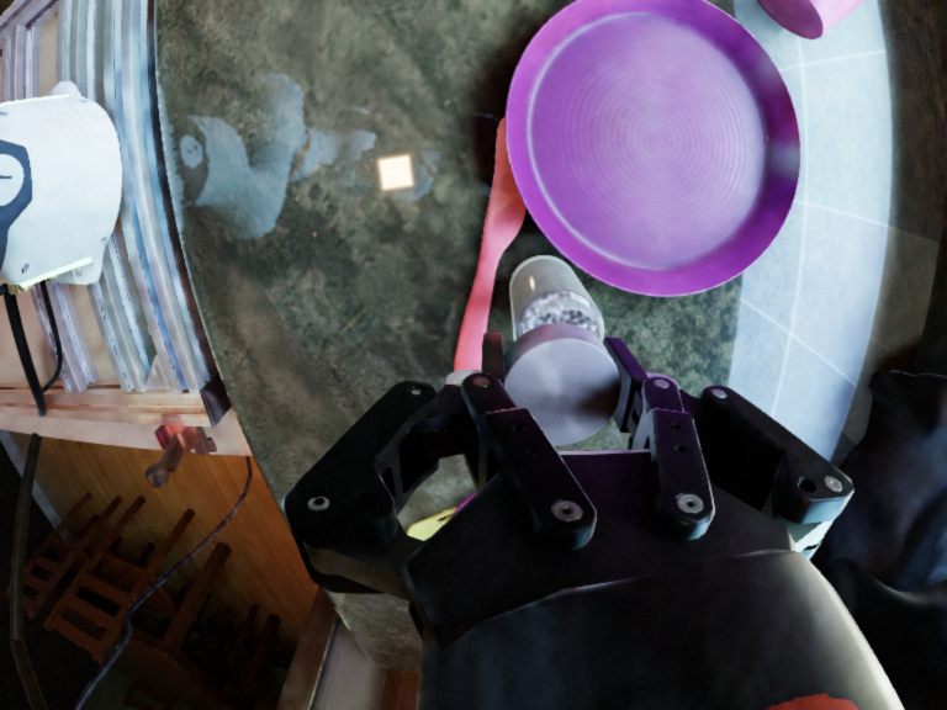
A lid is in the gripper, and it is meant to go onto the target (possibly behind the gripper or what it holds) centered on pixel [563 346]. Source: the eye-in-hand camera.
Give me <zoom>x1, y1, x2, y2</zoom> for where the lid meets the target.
<zoom>450, 240, 670, 460</zoom>
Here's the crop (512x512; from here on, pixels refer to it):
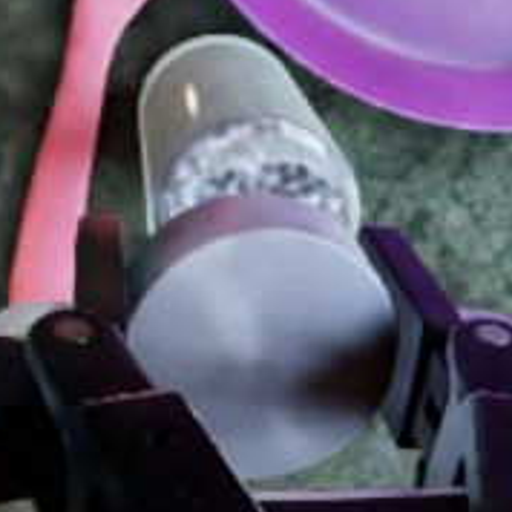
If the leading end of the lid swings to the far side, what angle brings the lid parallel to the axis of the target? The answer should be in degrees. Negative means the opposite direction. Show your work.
If it were straight, the lid would be seen about 29° from end-on
It's seen about 29° from end-on
Its back end leans 29 - 29 = 0°
Answer: 0
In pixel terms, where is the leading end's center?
(246, 317)
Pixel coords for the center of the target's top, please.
(264, 247)
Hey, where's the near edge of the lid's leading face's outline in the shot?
(209, 198)
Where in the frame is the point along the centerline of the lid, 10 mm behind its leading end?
(256, 348)
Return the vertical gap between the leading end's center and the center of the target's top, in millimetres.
26.2
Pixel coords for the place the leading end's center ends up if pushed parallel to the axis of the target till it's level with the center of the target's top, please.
(229, 250)
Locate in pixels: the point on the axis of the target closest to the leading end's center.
(286, 314)
